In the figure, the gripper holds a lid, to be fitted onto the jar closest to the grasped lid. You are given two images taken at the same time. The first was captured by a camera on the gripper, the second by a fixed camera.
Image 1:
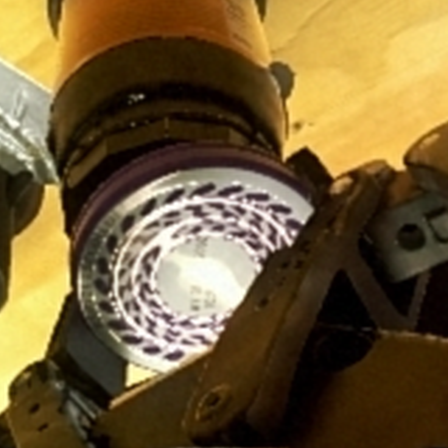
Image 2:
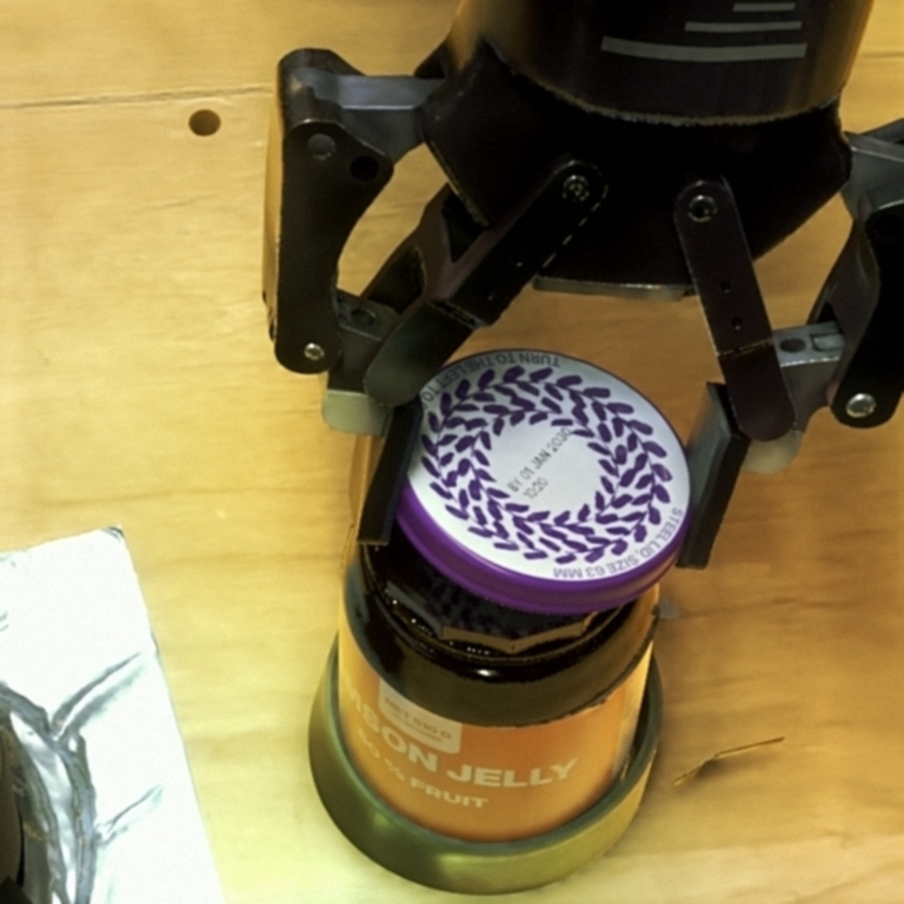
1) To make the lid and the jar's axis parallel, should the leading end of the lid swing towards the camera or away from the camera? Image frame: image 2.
Away
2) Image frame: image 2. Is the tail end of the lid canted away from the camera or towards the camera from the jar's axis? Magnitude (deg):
Away, 14 degrees
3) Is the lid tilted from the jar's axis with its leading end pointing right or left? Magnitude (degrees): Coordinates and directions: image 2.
Left, 9 degrees
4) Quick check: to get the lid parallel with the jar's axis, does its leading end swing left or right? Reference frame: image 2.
Right
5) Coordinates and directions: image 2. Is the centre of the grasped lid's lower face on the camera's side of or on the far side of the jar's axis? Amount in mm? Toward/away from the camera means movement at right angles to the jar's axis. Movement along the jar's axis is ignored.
Camera's side, 1 mm
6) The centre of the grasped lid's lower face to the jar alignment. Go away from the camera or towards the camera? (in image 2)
Away
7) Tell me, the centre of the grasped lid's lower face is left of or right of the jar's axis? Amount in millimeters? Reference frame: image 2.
Right, 6 mm
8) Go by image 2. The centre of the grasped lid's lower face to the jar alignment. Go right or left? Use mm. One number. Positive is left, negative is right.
6
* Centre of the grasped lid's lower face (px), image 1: [201, 260]
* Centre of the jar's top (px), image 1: [175, 221]
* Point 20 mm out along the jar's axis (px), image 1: [180, 282]
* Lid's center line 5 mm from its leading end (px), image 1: [204, 271]
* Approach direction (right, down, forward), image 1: [-0.10, -0.74, 0.66]
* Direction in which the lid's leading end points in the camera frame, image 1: [-0.15, -0.52, 0.84]
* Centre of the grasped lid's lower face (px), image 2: [536, 490]
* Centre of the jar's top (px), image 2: [506, 513]
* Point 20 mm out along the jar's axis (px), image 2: [510, 471]
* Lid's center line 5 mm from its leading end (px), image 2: [541, 475]
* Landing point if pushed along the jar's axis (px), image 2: [533, 520]
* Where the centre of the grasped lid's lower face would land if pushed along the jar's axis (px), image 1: [196, 216]
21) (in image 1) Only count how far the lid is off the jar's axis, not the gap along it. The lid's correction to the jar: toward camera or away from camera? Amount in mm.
Away from camera, 1 mm.
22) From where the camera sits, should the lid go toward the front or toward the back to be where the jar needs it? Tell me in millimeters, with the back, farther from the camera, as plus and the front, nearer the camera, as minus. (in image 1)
+1 mm
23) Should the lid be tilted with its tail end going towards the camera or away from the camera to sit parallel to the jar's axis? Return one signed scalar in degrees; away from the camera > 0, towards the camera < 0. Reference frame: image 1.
16
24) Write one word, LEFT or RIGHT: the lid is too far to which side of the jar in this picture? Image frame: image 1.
RIGHT
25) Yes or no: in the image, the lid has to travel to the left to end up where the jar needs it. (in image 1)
Yes
